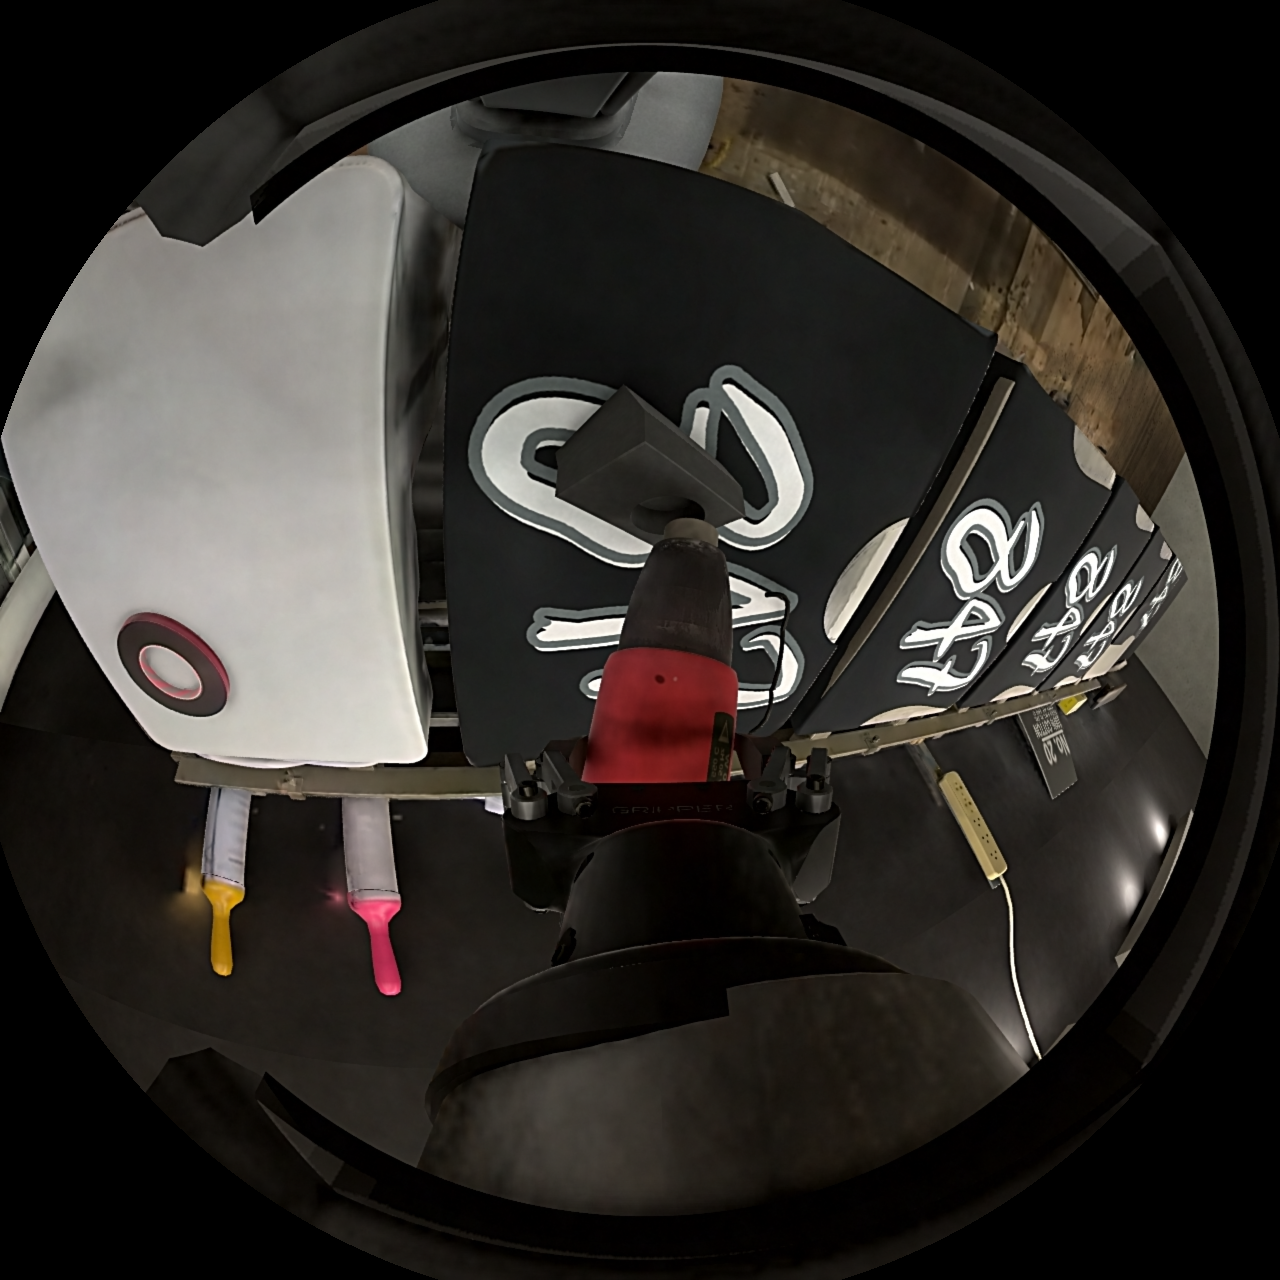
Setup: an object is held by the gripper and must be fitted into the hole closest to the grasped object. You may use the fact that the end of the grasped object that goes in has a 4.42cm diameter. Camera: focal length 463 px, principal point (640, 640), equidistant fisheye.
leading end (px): (691, 531)
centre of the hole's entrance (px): (667, 516)
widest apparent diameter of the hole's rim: 75 px
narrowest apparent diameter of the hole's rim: 39 px
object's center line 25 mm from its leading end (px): (686, 569)
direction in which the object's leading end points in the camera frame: [0.16, -0.95, 0.27]
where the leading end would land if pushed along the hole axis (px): (690, 508)
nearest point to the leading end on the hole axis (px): (668, 540)
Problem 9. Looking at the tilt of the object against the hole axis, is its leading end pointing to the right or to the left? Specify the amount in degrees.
9.6° right
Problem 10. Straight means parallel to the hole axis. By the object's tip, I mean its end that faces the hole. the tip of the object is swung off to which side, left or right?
right
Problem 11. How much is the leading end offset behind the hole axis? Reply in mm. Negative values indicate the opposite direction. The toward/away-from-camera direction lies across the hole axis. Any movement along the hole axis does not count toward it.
-9.1
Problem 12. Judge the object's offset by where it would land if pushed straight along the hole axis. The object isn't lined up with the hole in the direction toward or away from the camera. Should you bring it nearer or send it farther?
Farther
